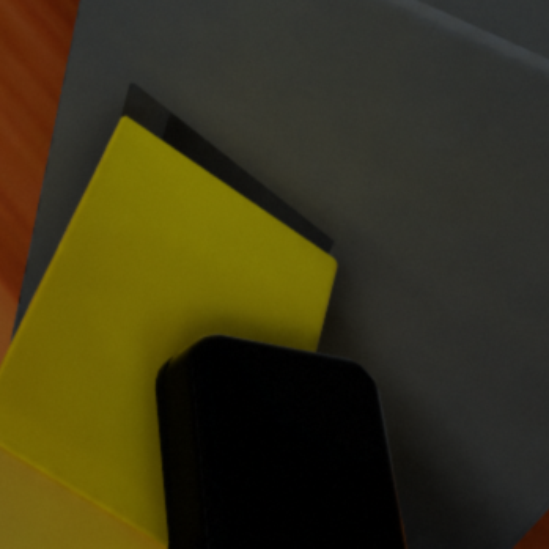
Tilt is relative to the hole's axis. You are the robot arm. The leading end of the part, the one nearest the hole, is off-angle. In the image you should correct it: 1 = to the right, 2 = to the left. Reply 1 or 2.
1
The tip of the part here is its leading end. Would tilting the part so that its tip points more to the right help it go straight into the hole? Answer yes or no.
yes
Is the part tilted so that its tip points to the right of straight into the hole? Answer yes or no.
no
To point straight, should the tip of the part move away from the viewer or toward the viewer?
toward
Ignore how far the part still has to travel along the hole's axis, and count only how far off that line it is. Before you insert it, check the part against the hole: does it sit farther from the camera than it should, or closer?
Closer
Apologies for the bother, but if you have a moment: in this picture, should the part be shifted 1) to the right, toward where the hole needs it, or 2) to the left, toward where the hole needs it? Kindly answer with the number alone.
2
